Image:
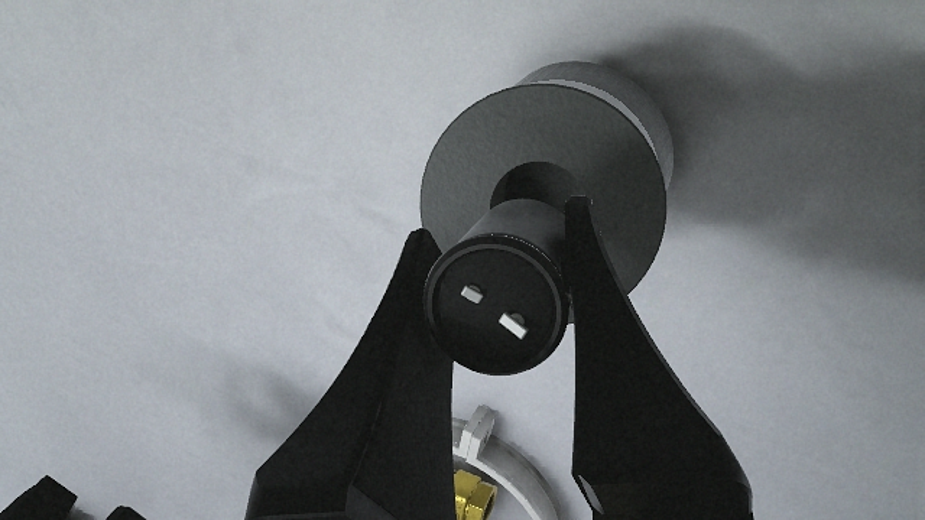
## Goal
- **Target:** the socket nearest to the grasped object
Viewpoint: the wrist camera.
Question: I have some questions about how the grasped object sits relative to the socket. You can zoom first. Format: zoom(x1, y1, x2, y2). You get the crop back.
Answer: zoom(430, 100, 670, 340)
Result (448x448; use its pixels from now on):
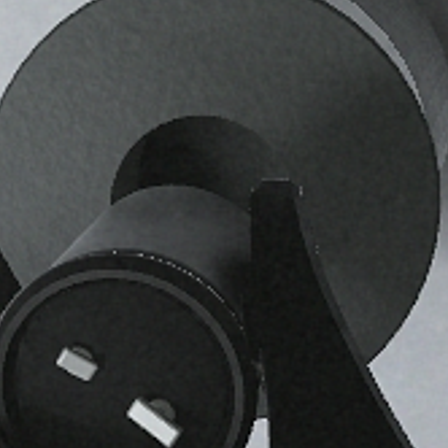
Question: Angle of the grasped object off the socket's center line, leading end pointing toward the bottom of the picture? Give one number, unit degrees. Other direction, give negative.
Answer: -0.1
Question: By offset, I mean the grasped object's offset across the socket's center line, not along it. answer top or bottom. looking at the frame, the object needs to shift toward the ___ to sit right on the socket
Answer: top
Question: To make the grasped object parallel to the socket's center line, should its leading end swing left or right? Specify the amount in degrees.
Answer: Left, 0.4°
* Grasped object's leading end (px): (177, 284)
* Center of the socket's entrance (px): (201, 207)
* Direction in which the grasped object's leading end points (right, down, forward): [0.23, -0.26, 0.94]
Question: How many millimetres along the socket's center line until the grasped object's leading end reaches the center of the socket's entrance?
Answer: Unclear from nearly end-on: about 12 to 33 mm. A side view would settle it.
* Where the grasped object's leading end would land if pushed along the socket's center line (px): (203, 236)
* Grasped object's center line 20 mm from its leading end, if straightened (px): (154, 326)
